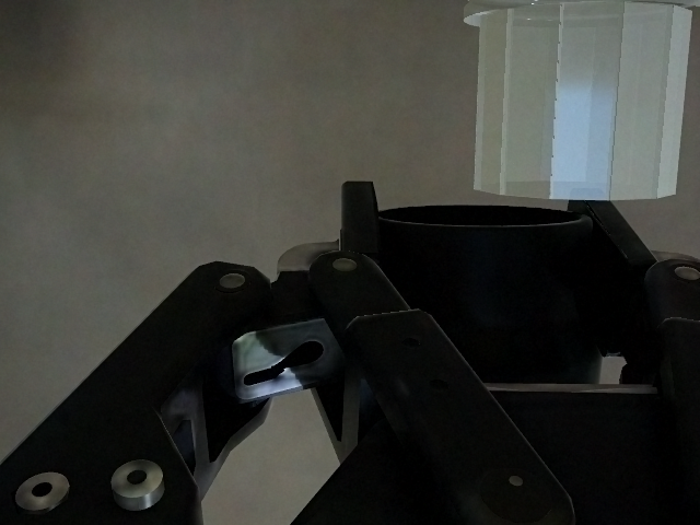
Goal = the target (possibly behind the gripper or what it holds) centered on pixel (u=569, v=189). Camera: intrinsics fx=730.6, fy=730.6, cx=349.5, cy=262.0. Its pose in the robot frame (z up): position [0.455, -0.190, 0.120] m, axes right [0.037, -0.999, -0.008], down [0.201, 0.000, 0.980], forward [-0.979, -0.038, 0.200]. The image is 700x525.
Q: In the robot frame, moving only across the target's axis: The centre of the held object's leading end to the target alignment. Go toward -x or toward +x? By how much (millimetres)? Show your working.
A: Move to the right ≈ 19.1 mm, along [0.27, -0.96, 0.00]
Move away from the viewer ≈ 7.1 mm, along [-0.96, -0.27, 0.00]
x: 19.1 × 0.27 + 7.1 × -0.96 = -1.7 mm
=> -x, 1.7 mm
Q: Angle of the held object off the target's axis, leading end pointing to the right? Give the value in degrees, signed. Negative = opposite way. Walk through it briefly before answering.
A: Leading end at (476, 213)
30 mm back along its center line: (473, 349)
If it were straight, that would be at (470, 348)
The difference has a component of 3.1 px to the right
At about 4.6 px/mm, that's 3.1 / 4.6 = 0.7 mm
Its back end leans asin(0.7 / 30) = 1° that way, so its leading end points to the left
=> -1
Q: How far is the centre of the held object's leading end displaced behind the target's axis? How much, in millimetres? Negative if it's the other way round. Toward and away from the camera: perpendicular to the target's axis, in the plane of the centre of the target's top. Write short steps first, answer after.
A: Leading end at (476, 213), target at (569, 189)
Gap along the axis ≈ 5.1 mm
Pushed straight on, it lands at (477, 190)
Its miss has a component of 3.3 px toward the viewer
Scale that way ≈ 0.46 px/mm
Offset = 3.3 / 0.46 = 7.2 mm
=> -7.2
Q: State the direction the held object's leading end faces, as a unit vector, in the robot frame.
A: [-0.03, 0.01, -1.00]
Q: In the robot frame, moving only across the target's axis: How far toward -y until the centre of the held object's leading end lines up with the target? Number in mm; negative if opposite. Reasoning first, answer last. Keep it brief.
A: Move to the right ≈ 19.1 mm, along [0.27, -0.96, 0.00]
Move away from the viewer ≈ 7.1 mm, along [-0.96, -0.27, 0.00]
y: 19.1 × -0.96 + 7.1 × -0.27 = -20.3 mm
=> +20.3
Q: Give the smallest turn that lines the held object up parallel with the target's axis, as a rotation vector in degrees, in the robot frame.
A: [-1, -2, 0]
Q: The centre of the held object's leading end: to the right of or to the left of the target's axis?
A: left
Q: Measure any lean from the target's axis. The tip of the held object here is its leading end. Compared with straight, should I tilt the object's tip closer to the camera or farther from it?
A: Closer to the camera.
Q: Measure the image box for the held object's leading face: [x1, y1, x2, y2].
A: [366, 203, 592, 227]
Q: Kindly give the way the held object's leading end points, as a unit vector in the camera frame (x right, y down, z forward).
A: [-0.01, -0.99, -0.17]
